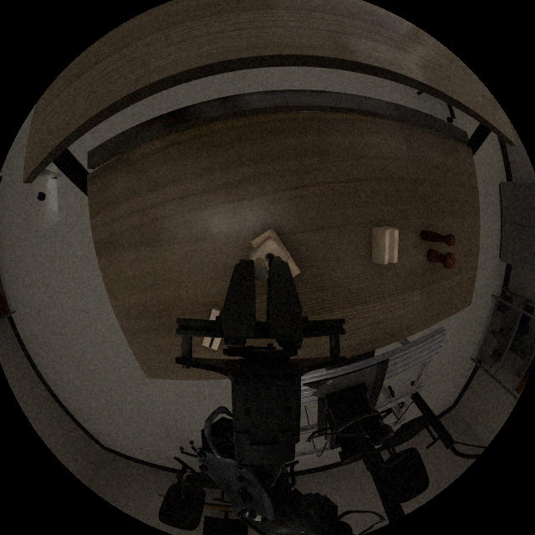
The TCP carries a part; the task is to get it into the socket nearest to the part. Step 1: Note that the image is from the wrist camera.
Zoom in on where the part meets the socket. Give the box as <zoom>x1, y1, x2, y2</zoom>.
<zoom>210, 210, 310, 310</zoom>
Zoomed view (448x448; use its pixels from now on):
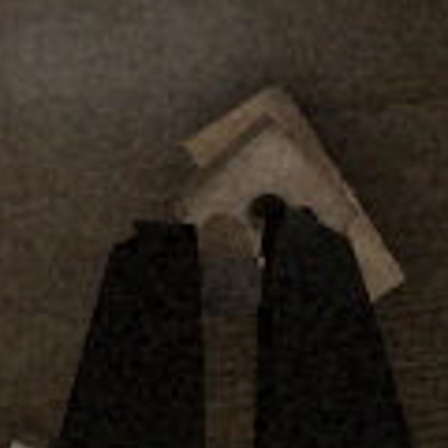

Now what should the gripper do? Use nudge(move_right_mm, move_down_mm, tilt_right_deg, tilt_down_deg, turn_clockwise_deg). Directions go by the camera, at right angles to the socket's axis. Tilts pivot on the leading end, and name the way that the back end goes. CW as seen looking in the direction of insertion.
nudge(10.5, 1.9, -1, 4, 0)

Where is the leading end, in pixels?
(222, 236)

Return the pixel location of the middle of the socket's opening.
(268, 215)

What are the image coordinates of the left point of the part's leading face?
(198, 236)

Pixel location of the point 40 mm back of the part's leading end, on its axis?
(229, 277)

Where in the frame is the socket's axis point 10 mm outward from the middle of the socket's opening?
(271, 224)

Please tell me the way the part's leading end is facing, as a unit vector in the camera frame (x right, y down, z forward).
[-0.06, -0.17, 0.98]

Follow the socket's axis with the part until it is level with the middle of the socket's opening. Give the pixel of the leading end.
(221, 207)

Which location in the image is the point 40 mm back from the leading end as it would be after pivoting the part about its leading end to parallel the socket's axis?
(224, 297)
